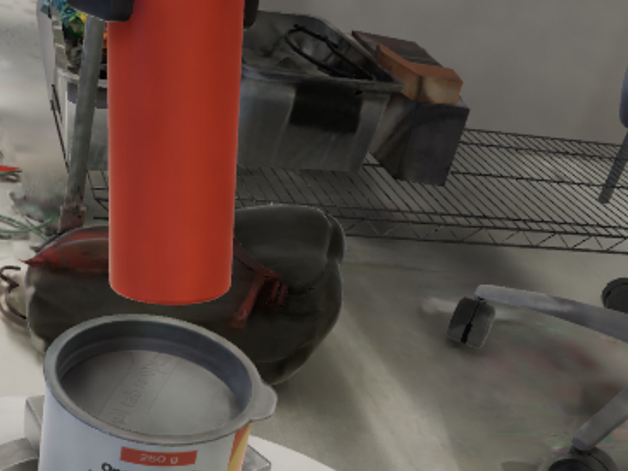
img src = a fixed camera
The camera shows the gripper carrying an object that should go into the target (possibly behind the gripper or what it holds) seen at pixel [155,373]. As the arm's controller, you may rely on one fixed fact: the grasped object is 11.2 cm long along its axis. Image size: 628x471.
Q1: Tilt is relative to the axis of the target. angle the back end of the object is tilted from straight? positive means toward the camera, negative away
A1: -11°
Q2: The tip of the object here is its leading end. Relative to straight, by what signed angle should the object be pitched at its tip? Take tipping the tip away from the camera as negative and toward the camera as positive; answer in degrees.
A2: -11°
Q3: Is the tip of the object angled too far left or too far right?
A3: Too far right
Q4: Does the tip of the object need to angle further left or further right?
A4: Further left
